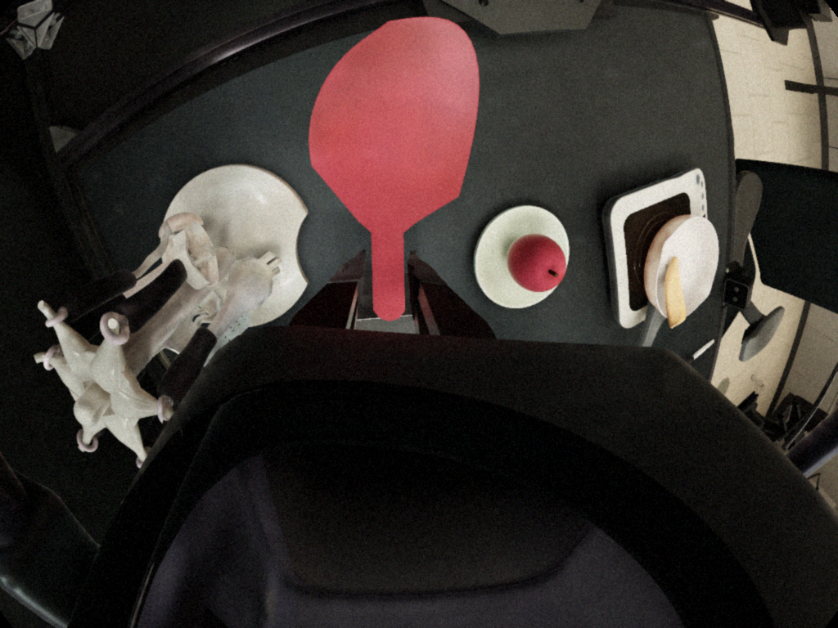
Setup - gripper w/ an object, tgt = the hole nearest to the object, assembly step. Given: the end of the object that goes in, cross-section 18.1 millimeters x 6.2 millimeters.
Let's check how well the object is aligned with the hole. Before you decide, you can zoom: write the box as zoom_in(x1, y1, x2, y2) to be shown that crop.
zoom_in(270, 170, 500, 400)
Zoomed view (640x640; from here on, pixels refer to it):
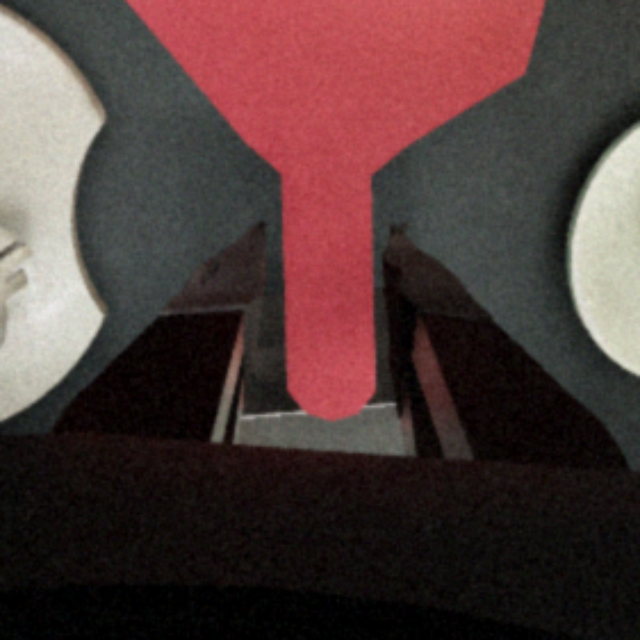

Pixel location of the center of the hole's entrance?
[302, 362]

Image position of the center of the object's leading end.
[328, 408]

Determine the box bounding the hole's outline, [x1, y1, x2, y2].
[252, 343, 352, 382]

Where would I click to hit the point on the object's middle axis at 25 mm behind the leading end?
[333, 334]

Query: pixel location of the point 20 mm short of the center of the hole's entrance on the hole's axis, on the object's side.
[302, 301]

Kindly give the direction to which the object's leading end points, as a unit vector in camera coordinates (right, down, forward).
[-0.10, 0.57, 0.82]

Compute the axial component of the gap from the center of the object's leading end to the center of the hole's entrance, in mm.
11.1

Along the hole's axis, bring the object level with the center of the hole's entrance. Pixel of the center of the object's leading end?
[328, 440]

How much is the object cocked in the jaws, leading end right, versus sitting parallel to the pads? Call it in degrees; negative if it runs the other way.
1.4

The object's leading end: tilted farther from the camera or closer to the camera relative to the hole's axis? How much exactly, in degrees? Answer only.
4.3° farther

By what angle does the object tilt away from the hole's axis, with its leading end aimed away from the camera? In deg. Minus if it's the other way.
4.3

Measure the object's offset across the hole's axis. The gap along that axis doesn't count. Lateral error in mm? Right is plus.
6.0 mm

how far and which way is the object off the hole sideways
6.0 mm right

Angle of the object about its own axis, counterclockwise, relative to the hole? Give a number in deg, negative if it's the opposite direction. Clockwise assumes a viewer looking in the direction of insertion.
-9.1

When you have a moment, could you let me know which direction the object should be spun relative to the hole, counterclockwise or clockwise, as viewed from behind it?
Counterclockwise

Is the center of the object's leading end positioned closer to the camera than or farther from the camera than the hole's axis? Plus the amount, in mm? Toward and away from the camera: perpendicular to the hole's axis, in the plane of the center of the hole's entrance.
22.6 mm closer

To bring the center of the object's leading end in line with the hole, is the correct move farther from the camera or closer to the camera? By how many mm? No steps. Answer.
22.6 mm farther

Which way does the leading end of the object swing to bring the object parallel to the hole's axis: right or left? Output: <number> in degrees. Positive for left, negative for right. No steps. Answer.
-0.9

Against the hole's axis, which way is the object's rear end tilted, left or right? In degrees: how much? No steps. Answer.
0.9° right
